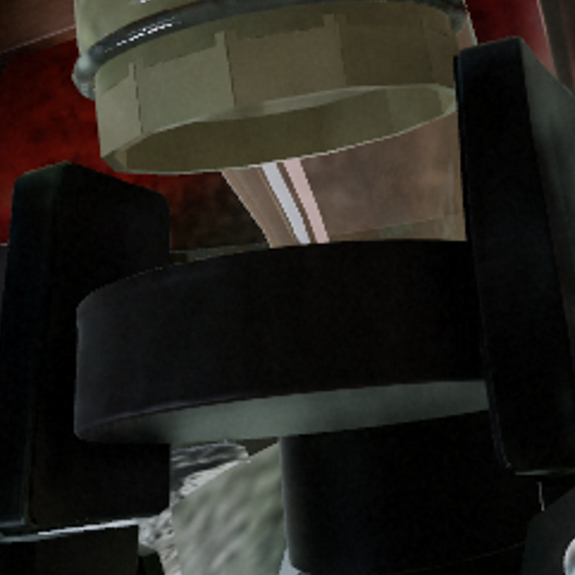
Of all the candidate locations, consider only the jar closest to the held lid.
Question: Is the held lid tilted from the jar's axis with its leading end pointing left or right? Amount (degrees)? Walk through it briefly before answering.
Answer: Leading end at (315, 296)
10 mm back along its center line: (322, 395)
If it were straight, that would be at (331, 393)
The difference has a component of 9.5 px left
At about 9.58 px/mm, that's 9.5 / 9.58 = 1.0 mm
Its tail end leans asin(1.0 / 10) = 6° that way, so its leading end points right
Answer: 6° right
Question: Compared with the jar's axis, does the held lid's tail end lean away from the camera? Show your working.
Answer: If it were straight, the held lid would be seen about 89° from end-on
It's seen about 80° from end-on
Its tail end leans 89 - 80 = 9° toward the camera, so its leading end points away from the camera
Answer: no
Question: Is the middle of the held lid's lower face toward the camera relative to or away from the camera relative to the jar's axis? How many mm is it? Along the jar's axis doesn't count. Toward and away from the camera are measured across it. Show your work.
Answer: Leading end at (315, 296), jar at (289, 134)
Gap along the axis ≈ 19.1 mm
Pushed straight on, it lands at (288, 125)
Its miss has a component of 9.3 px toward the camera
Scale that way ≈ 1.49 px/mm
Offset = 9.3 / 1.49 = 6.2 mm
Answer: 6.2 mm toward
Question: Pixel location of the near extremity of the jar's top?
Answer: (283, 97)
